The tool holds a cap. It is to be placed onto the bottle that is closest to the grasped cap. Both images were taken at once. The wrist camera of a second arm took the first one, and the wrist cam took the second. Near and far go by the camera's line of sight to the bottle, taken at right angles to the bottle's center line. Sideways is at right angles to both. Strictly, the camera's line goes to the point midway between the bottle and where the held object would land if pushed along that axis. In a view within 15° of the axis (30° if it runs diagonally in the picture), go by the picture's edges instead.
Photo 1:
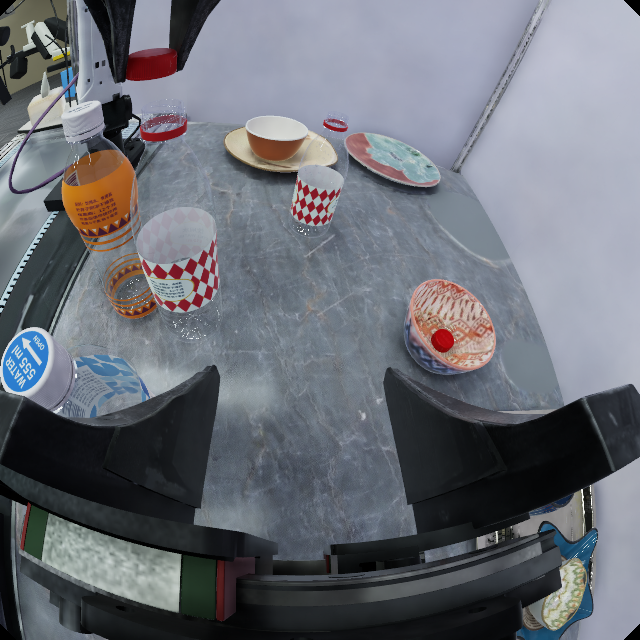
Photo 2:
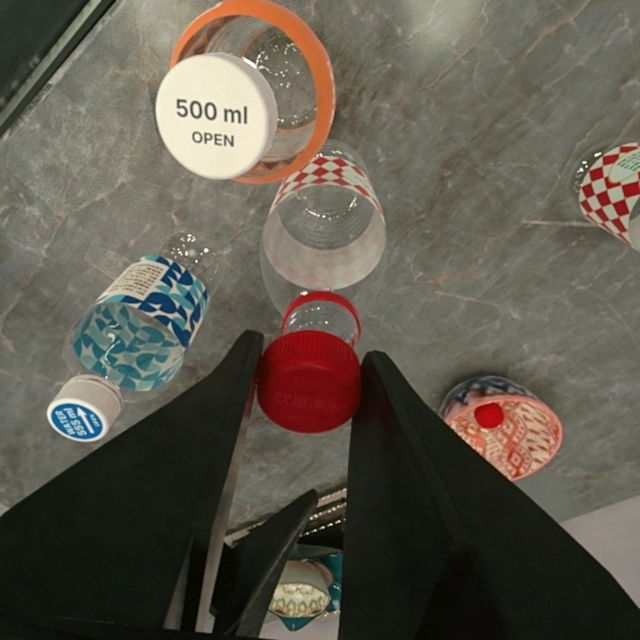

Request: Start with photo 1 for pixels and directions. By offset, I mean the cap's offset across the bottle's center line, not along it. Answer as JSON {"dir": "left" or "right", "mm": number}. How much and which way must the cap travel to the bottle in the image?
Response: {"dir": "right", "mm": 6}

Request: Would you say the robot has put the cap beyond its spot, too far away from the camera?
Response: Yes

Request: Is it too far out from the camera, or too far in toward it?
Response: Too far out from the camera, 6 mm.

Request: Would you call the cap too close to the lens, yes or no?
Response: No

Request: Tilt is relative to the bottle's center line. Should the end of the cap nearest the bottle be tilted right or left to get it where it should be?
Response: right

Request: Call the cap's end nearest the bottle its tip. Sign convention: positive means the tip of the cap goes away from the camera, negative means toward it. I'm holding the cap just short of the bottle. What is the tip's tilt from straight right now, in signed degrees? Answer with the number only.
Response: 3

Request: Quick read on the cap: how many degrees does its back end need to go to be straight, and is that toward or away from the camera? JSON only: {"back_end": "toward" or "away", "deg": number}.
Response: {"back_end": "away", "deg": 3}
